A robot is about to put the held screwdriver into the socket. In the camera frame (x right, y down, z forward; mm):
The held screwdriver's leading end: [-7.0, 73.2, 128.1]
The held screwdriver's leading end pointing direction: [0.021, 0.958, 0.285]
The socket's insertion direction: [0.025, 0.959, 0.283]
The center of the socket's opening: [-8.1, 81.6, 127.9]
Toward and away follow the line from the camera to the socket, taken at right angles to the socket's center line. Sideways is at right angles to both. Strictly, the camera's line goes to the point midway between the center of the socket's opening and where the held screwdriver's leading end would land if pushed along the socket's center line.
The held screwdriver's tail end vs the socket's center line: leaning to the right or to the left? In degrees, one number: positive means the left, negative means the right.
0
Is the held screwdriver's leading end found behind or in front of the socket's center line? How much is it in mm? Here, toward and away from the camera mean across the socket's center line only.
behind, 2.4 mm
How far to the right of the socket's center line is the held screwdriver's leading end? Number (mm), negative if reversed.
1.6
